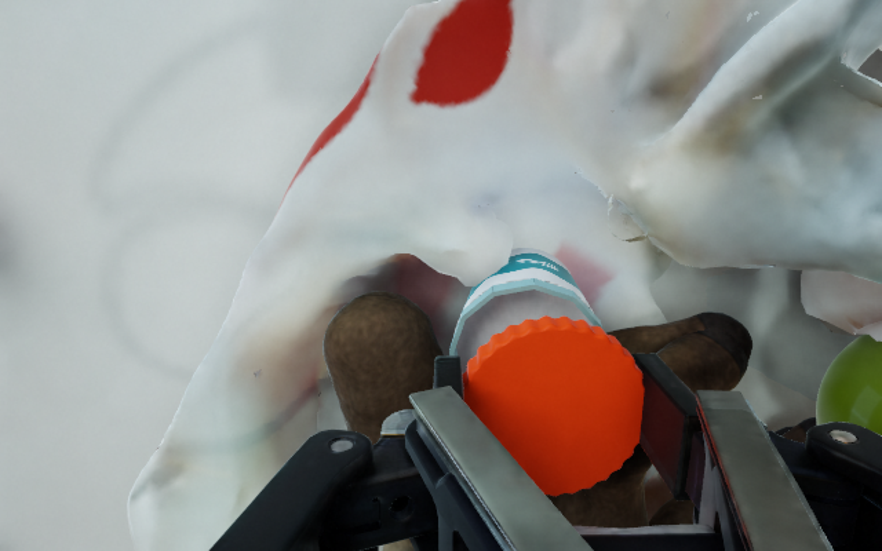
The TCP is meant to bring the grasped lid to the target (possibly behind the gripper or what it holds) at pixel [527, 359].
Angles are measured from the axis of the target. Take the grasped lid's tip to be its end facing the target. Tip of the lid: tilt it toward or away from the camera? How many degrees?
Toward, 2°

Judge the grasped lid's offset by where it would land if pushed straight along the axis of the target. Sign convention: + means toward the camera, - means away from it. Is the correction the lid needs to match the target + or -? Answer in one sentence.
The correction is +.

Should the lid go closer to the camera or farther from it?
Closer

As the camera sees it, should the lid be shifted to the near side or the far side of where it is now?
the near side

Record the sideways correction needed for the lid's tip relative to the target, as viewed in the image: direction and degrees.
Right, 7°

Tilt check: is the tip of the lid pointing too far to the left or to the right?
left

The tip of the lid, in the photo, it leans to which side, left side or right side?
left

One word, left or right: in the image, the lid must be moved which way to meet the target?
left

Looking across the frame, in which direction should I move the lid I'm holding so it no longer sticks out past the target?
To the left.

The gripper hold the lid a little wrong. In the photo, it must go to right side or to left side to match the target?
Left side
